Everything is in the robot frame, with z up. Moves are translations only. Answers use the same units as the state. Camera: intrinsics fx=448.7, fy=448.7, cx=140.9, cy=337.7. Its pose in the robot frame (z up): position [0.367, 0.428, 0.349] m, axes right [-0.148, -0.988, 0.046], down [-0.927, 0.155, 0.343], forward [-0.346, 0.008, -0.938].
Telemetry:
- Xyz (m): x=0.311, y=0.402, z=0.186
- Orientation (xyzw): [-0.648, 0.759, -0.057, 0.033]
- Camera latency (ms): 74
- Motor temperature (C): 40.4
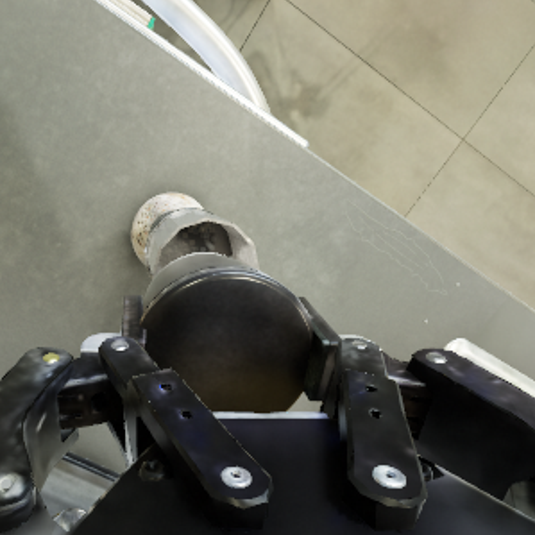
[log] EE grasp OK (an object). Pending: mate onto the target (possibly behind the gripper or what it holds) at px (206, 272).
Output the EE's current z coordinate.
0.186 m
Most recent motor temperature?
40.4 C
